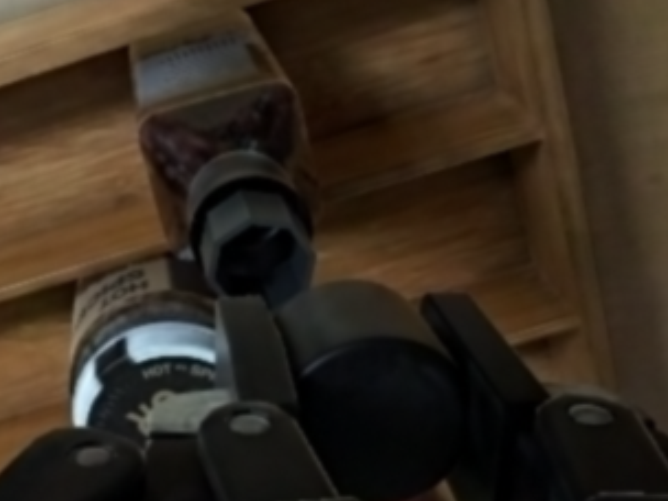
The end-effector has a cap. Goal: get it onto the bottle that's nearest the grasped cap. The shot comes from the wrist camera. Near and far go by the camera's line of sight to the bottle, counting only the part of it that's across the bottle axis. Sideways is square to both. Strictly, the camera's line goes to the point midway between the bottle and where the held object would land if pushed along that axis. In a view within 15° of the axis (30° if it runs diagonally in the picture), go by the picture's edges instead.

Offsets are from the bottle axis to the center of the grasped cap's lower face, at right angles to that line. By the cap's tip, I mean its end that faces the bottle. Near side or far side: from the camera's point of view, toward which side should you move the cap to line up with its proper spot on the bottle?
Far side
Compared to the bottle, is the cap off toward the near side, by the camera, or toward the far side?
Toward the near side, 4.3 mm.
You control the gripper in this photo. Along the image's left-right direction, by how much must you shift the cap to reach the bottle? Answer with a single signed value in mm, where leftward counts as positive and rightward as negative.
+7.8 mm
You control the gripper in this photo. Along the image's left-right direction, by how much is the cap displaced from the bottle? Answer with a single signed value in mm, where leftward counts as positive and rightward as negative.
-7.8 mm
